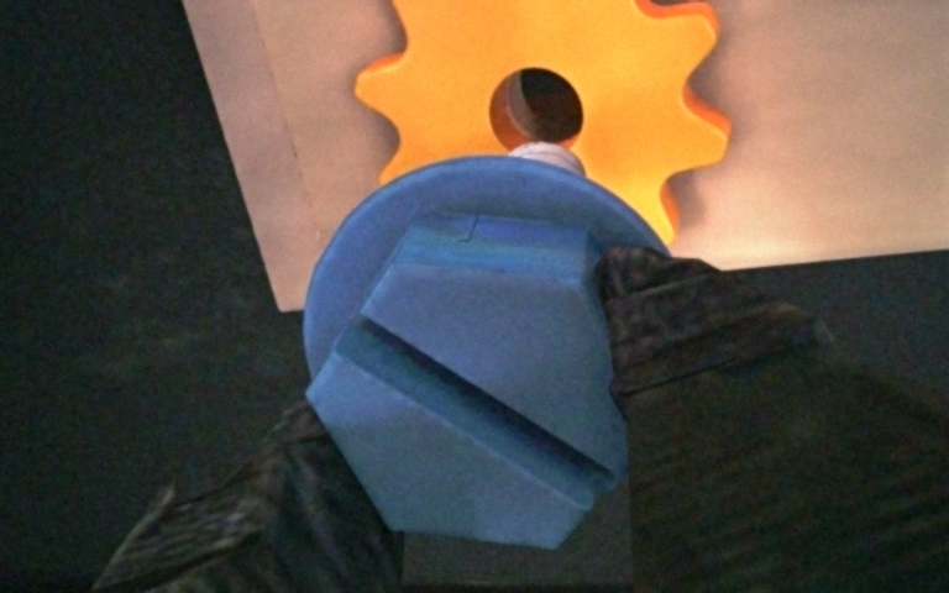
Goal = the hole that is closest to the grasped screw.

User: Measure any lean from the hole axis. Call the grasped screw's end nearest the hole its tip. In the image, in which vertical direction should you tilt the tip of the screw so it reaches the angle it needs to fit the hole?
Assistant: Up
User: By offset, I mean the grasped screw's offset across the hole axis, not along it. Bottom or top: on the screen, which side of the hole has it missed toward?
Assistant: bottom
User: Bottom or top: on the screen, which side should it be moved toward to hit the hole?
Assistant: top
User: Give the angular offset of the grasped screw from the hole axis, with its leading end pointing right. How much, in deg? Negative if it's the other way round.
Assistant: -7
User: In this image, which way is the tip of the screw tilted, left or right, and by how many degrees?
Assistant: Left, 7 degrees
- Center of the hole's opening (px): (535, 115)
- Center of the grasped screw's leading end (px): (537, 184)
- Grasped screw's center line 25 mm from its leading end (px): (517, 256)
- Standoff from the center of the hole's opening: 17.4 mm
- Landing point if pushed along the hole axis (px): (561, 143)
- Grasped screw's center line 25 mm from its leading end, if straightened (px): (490, 261)
